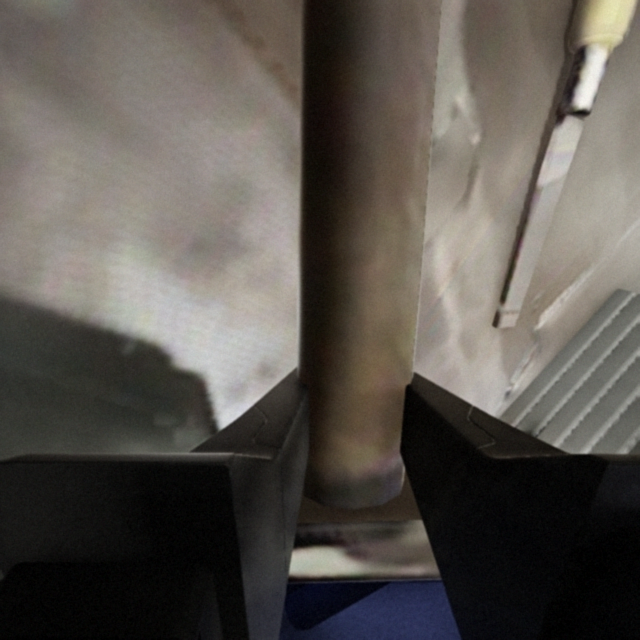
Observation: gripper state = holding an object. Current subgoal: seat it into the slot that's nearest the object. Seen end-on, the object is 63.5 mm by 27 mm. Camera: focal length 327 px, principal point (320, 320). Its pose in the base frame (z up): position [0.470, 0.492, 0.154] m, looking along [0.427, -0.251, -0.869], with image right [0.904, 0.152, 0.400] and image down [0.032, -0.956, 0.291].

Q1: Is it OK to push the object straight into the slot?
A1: No. Turn the object 23 degrees counterclockwise, as seen from its tail end. Shift the object 0.004 m to the far side. Then push it straight in.

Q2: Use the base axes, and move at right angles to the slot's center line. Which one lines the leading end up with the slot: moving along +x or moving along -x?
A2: +x

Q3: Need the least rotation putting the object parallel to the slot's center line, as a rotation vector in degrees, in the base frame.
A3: [0, 0, 1]

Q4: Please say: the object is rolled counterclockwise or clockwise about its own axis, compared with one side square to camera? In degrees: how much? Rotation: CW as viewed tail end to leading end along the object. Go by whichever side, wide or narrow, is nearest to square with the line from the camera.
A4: Counterclockwise, 11 degrees

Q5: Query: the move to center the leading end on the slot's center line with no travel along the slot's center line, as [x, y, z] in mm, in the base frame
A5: [2.7, 0.6, -3.2]
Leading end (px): (365, 545)
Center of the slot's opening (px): (367, 539)
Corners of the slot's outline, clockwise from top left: (264, 541), (414, 476), (471, 536), (293, 638)
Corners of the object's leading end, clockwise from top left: (281, 514), (439, 511), (468, 582), (273, 587)
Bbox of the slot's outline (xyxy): [264, 476, 471, 638]
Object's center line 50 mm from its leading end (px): (371, 421)
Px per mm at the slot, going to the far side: 2.7
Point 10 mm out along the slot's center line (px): (367, 518)
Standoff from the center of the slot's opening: 0.003 m
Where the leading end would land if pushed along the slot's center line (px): (365, 550)
